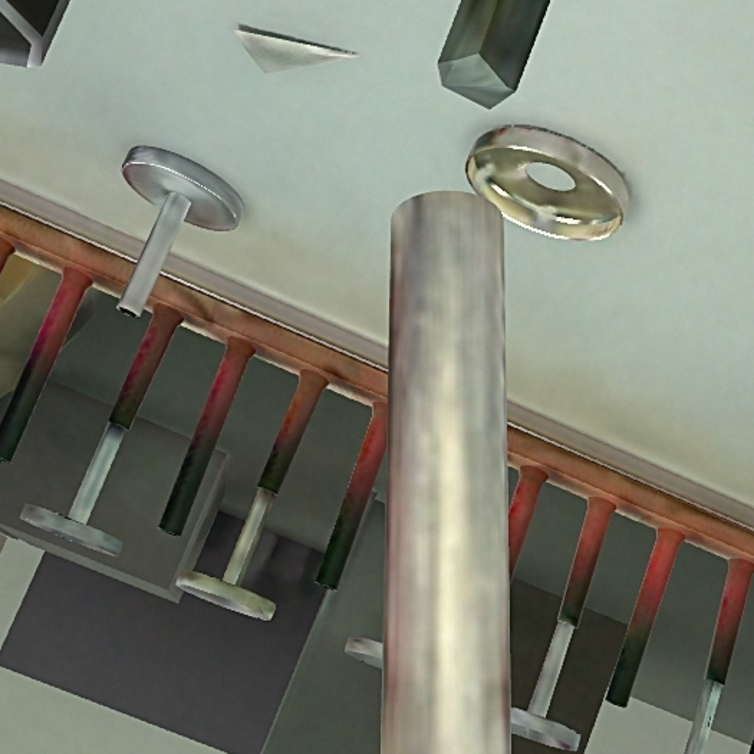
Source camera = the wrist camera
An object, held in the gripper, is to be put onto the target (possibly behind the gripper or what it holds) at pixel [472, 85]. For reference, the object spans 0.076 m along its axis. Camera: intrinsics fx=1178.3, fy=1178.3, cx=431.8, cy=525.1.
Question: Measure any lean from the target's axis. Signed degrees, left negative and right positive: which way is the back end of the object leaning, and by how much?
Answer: +19°

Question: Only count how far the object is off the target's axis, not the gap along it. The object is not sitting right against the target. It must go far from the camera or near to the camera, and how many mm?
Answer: Near to the camera, by 6 mm.

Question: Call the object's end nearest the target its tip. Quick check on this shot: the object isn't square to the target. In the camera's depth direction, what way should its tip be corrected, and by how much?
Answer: Toward the camera, 11°

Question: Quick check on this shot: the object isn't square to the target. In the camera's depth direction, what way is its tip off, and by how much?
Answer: Away from the camera, 11°

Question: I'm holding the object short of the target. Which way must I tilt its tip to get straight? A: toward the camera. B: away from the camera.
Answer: A

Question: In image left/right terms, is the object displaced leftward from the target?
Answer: No

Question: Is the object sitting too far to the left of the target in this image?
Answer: No

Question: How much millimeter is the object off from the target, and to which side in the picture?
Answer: 3 mm to the right
